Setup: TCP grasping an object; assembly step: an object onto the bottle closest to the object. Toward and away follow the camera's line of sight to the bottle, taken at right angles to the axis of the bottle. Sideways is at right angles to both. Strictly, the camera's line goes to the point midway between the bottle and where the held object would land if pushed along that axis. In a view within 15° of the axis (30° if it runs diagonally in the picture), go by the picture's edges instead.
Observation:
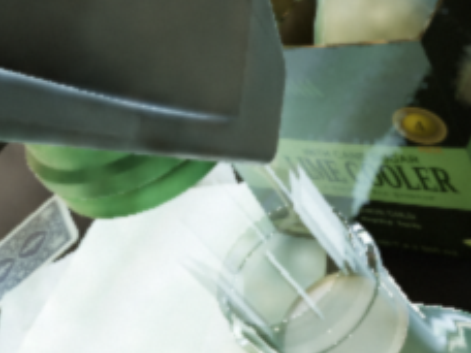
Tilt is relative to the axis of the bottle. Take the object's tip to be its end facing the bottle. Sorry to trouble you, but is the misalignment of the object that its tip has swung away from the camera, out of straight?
Yes

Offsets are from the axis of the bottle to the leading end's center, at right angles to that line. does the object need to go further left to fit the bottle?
no

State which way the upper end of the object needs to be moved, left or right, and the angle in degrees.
Left, 8 degrees

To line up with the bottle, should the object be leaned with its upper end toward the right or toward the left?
Its upper end should be leaned toward the left.

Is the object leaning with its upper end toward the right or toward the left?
Its upper end is leaning toward the right.
